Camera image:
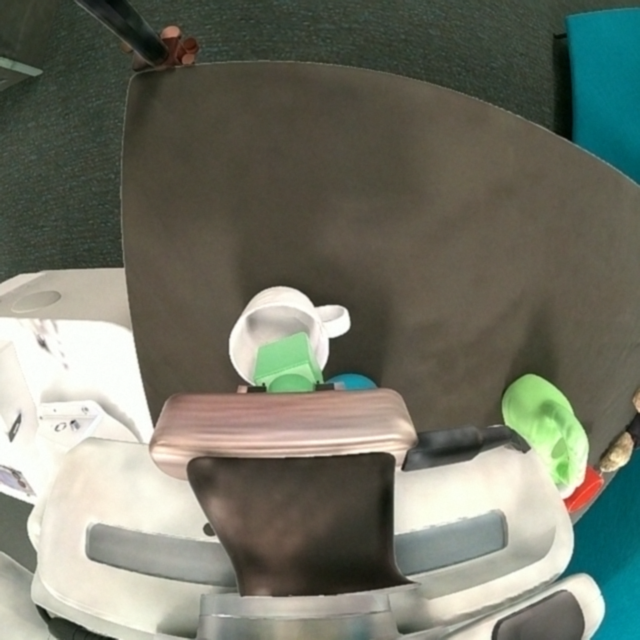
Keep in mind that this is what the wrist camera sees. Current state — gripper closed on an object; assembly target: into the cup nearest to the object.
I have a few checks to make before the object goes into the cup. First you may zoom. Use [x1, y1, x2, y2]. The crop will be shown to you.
[200, 280, 400, 480]
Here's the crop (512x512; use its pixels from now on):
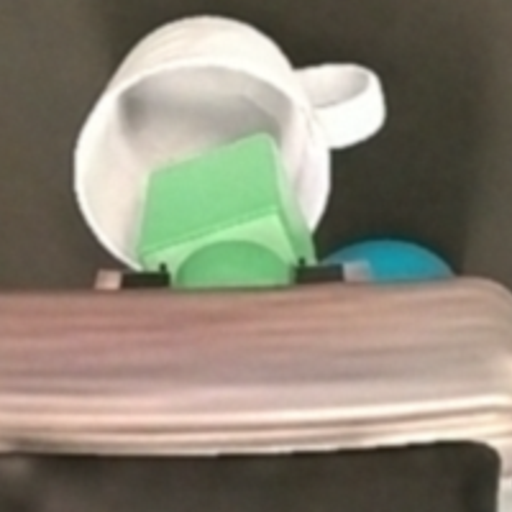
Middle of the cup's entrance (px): (203, 180)
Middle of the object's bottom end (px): (230, 204)
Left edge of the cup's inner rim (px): (81, 178)
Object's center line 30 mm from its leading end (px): (233, 275)
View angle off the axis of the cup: 28°
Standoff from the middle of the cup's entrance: 0.8 mm
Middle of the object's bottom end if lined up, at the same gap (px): (203, 182)
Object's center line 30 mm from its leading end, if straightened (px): (232, 274)
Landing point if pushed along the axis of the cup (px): (230, 202)

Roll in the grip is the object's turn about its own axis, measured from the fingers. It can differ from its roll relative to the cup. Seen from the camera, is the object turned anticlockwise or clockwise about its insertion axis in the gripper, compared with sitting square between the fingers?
Anticlockwise

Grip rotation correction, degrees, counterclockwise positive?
-18°

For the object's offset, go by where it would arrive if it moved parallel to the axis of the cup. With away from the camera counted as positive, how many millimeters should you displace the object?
-6.0 mm

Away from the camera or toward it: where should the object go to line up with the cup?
Toward it

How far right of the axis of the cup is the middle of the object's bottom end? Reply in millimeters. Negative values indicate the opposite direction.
6.6

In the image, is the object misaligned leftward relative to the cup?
No
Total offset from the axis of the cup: 9.0 mm
